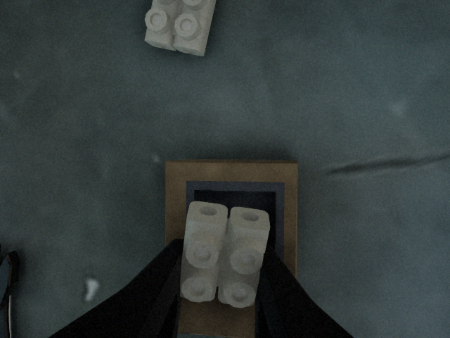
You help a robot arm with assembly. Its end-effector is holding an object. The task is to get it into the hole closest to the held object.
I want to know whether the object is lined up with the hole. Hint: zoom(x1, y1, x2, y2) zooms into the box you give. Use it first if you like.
zoom(160, 150, 330, 320)
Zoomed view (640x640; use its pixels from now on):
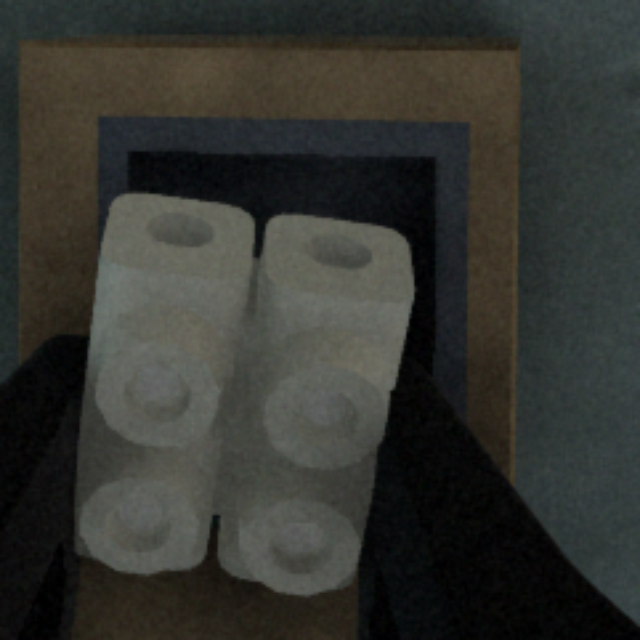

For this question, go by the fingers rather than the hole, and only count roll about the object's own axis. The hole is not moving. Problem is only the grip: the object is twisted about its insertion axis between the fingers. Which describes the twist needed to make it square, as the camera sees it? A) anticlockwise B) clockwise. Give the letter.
A

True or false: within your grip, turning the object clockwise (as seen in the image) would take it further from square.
True

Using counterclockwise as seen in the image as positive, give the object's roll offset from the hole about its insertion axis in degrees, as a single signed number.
-10

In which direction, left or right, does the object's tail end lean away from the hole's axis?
right

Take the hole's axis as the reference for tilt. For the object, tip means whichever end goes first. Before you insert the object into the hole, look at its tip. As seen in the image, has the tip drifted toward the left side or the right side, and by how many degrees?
The left side, 7 degrees

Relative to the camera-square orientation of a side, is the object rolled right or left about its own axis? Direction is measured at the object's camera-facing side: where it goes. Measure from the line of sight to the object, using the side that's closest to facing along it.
right

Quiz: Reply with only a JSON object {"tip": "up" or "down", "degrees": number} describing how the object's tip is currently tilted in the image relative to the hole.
{"tip": "up", "degrees": 20}

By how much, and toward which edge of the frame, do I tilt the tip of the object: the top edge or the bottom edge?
20° toward the bottom edge

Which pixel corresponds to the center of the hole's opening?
(278, 326)

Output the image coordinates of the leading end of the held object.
(238, 350)

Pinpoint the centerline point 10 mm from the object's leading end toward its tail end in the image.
(233, 432)

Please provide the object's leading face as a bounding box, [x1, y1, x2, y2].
[84, 189, 404, 498]

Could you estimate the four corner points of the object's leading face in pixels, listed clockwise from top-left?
(117, 189), (404, 229), (349, 498), (84, 463)

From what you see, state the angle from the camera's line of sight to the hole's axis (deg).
14 degrees

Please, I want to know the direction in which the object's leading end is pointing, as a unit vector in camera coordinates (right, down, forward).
[0.03, -0.39, 0.92]

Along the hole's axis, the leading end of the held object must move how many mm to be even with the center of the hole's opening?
Hard to tell from nearly end-on: probably 2 to 16 mm. A side view would help.

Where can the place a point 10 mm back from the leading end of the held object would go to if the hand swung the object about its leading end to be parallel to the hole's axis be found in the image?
(212, 382)

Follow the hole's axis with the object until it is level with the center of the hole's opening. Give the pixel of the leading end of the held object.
(258, 326)
